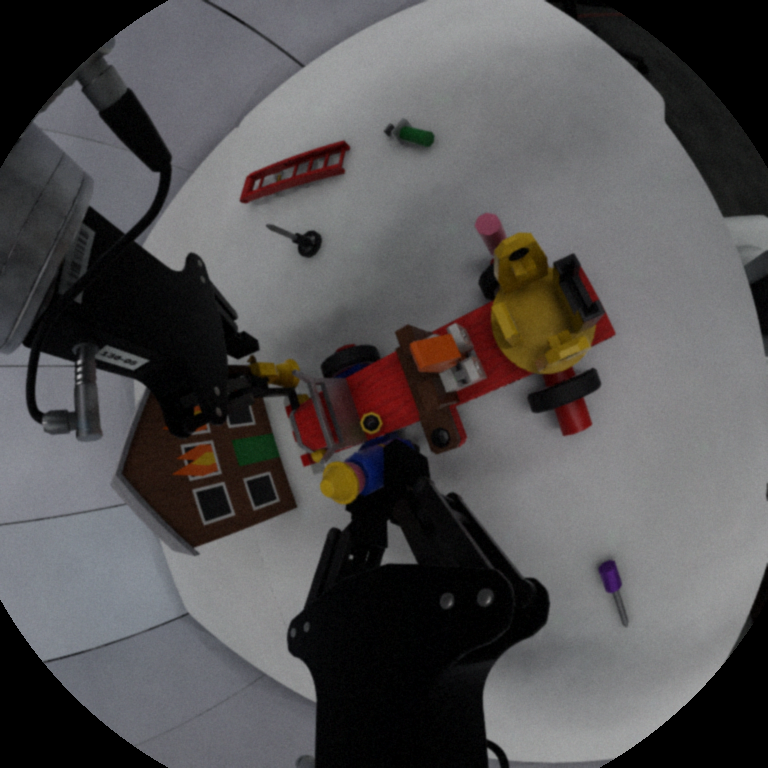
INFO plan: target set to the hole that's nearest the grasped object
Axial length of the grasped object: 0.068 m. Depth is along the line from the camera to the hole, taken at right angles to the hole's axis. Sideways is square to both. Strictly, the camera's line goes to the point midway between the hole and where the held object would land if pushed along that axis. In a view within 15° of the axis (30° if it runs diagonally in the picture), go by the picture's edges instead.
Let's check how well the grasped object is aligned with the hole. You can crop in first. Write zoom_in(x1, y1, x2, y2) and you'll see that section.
zoom_in(370, 380, 470, 480)
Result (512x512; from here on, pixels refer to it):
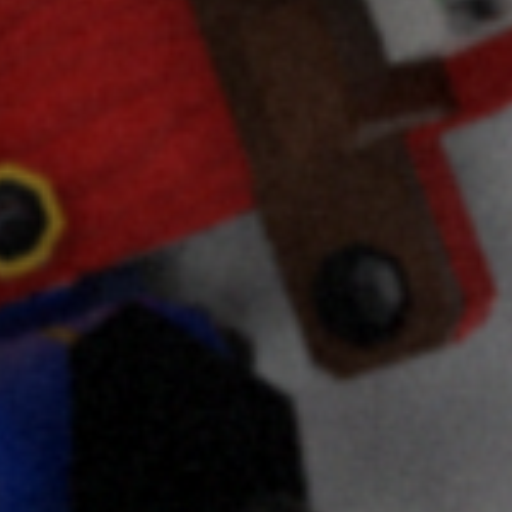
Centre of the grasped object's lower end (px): (236,352)
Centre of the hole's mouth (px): (361,296)
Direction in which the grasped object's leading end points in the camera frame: [0.52, -0.01, 0.86]
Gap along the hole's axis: 31.0 mm
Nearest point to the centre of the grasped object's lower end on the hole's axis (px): (254,351)
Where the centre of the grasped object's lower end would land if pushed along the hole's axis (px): (345,296)
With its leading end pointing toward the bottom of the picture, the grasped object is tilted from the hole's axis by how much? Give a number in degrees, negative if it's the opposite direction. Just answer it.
+1
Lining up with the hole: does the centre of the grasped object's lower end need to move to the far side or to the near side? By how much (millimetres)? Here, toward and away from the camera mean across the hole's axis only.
Near side, 1.8 mm
